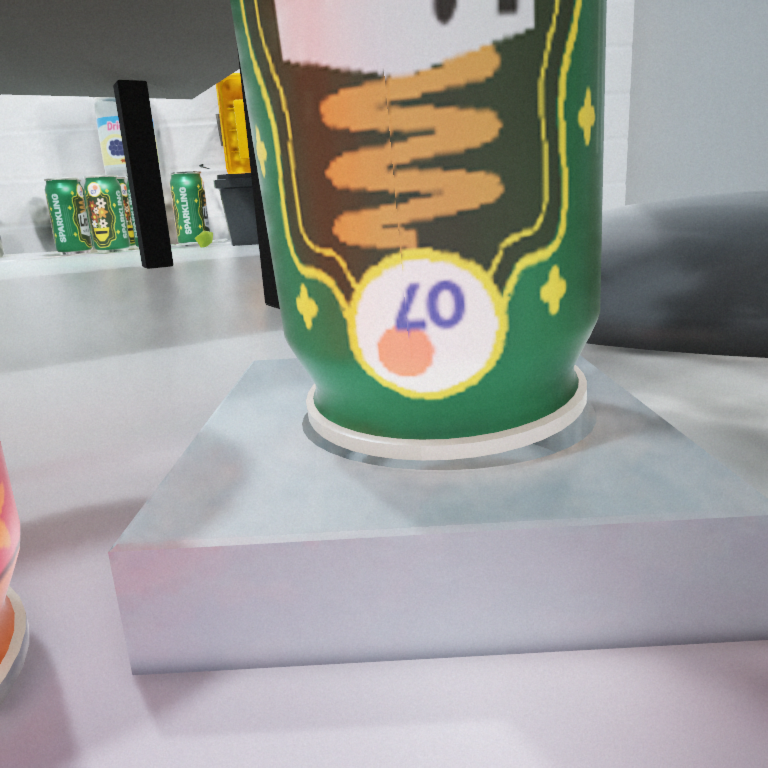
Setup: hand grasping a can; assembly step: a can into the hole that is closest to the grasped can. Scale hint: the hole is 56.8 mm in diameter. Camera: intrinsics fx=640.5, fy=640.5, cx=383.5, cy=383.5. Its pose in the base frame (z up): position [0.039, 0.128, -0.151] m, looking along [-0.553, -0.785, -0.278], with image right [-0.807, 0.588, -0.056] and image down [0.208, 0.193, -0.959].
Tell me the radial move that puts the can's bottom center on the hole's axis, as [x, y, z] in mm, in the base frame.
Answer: [-1.9, -1.8, 0.0]
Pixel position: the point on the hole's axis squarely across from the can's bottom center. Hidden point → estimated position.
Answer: (445, 392)
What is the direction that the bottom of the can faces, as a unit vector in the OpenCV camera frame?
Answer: [0.10, 0.93, 0.36]
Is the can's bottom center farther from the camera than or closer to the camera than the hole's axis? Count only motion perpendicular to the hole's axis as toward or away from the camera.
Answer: Closer
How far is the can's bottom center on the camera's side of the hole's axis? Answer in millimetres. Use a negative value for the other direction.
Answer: +2.6
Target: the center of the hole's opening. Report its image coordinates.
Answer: (445, 411)
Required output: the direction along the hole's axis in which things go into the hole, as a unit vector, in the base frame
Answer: [0.00, 0.00, -1.00]
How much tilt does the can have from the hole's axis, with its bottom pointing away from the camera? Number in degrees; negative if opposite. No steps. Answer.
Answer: +5
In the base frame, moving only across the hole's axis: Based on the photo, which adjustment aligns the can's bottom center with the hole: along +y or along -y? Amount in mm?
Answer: -y, 1.8 mm
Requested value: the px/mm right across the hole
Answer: 5.1
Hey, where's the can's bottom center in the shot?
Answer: (443, 396)
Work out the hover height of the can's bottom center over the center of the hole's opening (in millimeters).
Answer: 3.9 mm
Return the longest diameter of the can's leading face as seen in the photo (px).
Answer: 278 px
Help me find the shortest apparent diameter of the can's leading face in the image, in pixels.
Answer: 108 px
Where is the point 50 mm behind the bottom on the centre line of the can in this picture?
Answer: (423, 118)
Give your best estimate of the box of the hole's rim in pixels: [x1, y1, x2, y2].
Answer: [301, 373, 595, 470]
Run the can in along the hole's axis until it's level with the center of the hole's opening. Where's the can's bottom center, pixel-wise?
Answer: (444, 415)
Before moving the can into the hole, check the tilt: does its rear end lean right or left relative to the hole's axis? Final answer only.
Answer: Left
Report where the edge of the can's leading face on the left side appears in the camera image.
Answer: (310, 405)
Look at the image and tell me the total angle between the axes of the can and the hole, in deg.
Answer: 5 degrees
